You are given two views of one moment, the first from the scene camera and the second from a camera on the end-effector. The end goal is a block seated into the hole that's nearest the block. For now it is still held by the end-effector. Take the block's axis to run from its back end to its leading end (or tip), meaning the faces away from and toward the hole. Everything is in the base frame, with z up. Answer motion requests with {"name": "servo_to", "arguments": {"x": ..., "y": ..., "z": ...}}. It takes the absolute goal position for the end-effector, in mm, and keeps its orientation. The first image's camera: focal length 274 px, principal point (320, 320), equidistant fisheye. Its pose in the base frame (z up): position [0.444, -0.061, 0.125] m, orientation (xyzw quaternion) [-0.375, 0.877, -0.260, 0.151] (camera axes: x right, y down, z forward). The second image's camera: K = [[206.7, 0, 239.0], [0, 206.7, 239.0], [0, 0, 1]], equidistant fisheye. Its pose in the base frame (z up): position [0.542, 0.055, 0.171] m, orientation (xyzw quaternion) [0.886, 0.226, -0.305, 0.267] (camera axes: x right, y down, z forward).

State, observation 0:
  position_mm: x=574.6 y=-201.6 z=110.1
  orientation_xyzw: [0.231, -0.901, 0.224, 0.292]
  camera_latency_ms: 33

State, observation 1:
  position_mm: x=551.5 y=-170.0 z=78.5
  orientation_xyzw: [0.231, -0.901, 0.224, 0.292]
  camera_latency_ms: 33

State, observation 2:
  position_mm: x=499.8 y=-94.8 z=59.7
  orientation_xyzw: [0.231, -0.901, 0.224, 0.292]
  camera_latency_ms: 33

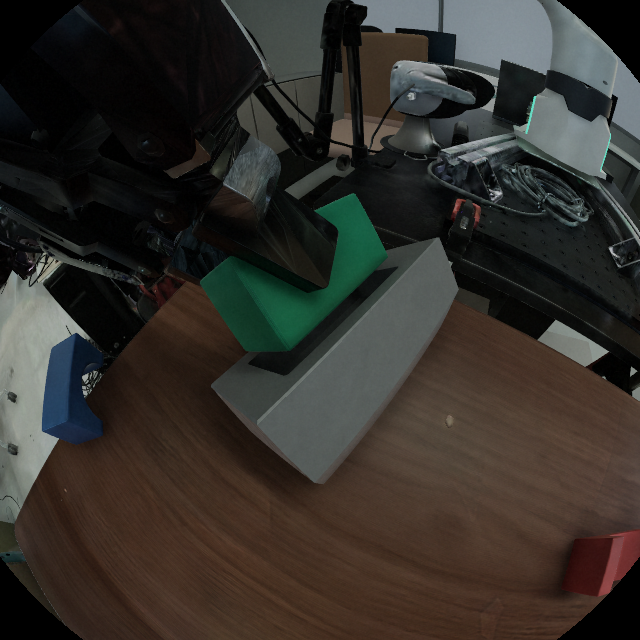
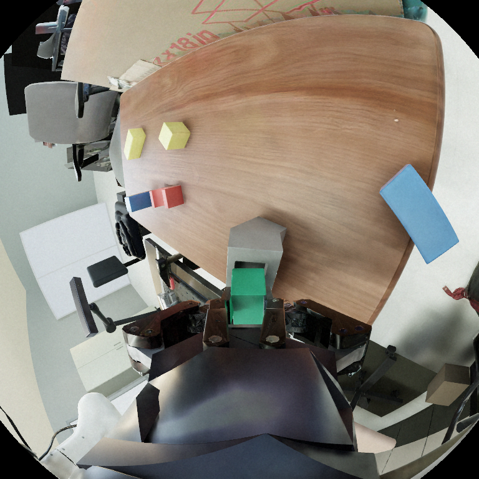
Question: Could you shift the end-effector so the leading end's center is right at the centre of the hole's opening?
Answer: {"name": "servo_to", "arguments": {"x": 496.6, "y": -93.1, "z": 57.0}}
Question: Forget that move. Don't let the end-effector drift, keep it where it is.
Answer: {"name": "servo_to", "arguments": {"x": 499.8, "y": -94.8, "z": 59.7}}
